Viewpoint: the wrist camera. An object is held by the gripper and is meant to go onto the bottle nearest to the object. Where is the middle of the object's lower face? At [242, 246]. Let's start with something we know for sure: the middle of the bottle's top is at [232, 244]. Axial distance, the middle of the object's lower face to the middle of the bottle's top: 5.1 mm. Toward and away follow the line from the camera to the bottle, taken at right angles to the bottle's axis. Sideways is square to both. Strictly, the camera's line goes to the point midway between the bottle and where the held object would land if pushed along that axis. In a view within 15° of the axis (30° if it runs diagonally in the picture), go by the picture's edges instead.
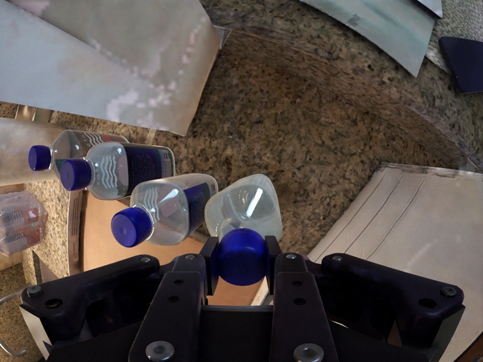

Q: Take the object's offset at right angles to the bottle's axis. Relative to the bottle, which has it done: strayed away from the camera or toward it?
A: toward

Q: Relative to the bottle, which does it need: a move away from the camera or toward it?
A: away

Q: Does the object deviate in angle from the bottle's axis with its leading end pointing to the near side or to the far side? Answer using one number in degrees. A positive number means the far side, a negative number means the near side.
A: -9

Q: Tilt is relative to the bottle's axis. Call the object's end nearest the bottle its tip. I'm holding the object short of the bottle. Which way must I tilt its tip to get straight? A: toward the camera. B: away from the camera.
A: B

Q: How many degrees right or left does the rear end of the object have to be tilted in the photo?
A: 10° left.
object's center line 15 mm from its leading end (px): [242, 261]
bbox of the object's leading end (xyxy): [219, 227, 265, 264]
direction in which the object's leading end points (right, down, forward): [0.02, -0.30, 0.95]
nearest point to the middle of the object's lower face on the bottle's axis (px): [231, 247]
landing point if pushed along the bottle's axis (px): [243, 243]
